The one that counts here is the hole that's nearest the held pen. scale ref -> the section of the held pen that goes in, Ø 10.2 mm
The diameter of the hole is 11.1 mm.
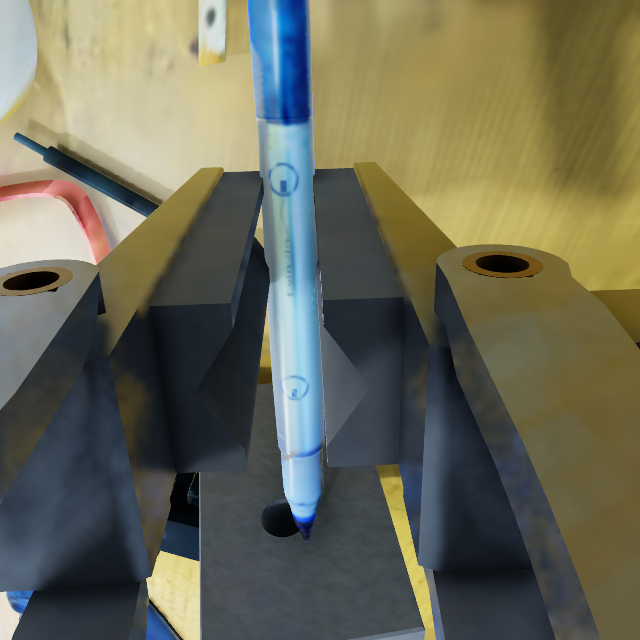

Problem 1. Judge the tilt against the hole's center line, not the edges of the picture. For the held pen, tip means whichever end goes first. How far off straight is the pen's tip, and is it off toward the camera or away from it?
11°, toward the camera
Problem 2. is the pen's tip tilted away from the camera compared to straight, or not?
no
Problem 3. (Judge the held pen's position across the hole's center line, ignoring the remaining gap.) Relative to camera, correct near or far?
Far
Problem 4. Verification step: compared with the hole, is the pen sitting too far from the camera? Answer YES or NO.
NO
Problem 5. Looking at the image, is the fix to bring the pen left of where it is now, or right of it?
The fix is to bring it left.
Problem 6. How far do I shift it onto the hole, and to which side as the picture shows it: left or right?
5.1 mm to the left
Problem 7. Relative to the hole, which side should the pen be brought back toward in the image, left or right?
Left
